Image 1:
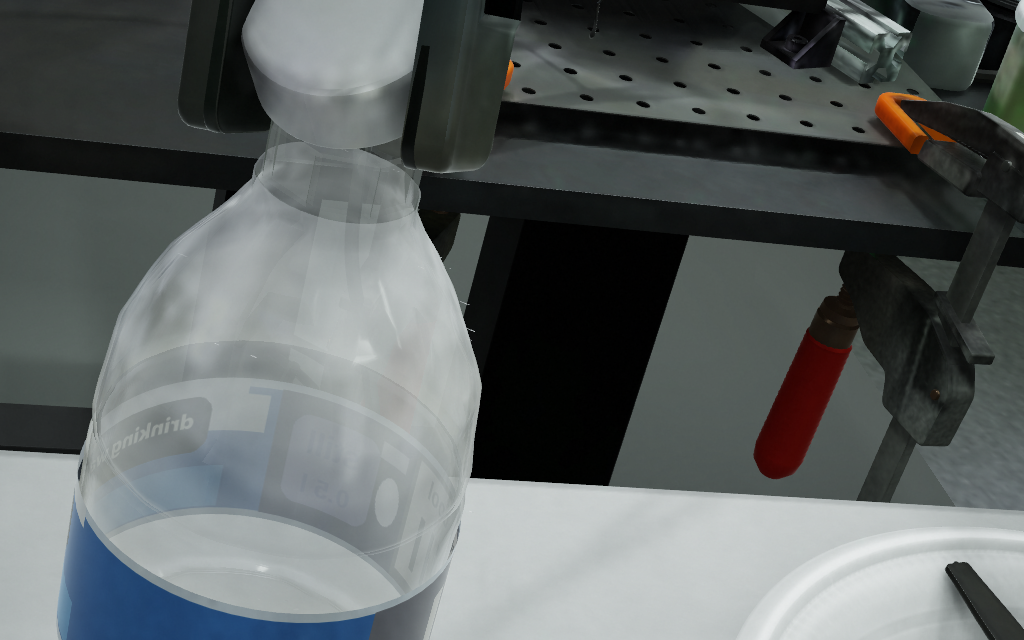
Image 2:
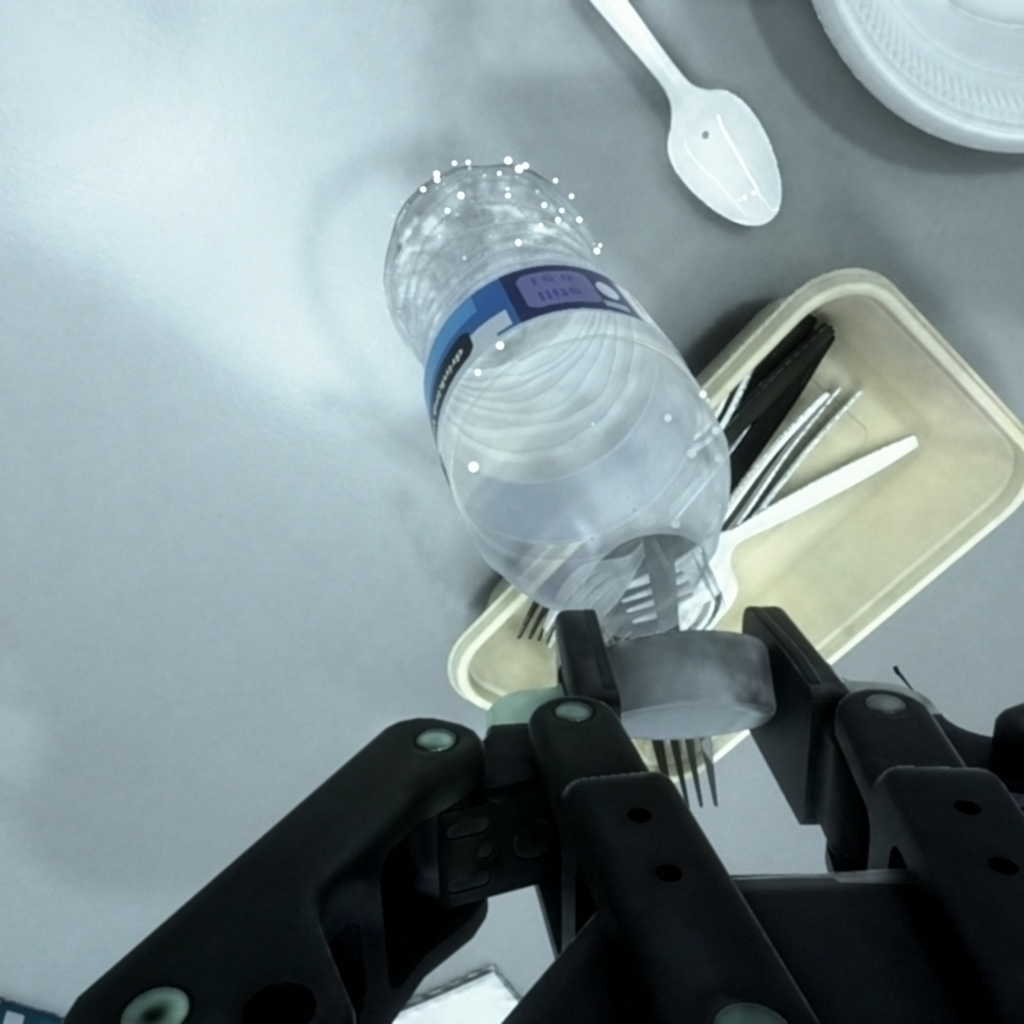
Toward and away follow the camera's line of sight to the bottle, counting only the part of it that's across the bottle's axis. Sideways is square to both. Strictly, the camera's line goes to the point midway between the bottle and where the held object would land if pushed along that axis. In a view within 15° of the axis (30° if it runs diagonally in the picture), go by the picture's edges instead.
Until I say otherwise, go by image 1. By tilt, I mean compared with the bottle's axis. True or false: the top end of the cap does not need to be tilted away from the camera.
False
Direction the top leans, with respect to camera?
Toward the camera.
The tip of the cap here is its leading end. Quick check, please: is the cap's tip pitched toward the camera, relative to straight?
No
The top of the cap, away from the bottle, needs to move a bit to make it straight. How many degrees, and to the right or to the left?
17.1° to the right
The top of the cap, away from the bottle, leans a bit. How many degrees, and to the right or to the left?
17.1° to the left
